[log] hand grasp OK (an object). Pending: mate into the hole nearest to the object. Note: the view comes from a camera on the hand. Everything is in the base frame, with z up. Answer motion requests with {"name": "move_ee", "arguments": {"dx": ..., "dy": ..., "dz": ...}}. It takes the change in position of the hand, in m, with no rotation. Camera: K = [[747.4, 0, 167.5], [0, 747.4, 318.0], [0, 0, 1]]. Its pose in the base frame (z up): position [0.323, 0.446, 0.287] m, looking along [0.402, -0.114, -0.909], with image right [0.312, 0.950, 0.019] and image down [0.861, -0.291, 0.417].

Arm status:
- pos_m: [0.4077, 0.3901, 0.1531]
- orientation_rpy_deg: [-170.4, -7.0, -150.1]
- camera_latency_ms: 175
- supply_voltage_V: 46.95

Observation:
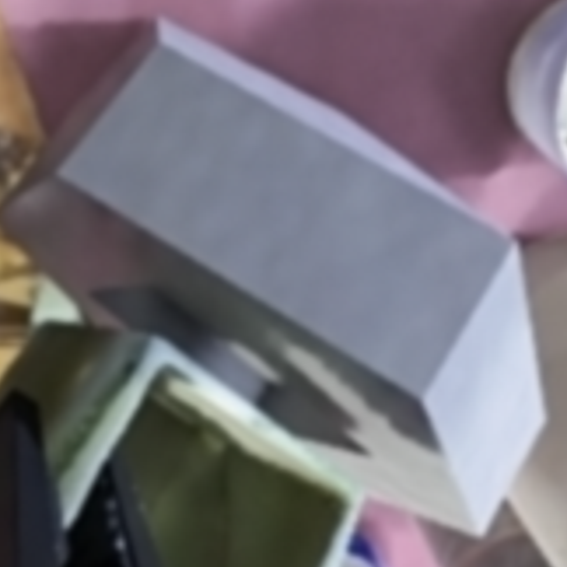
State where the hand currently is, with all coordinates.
[0.4077, 0.3901, 0.1531]
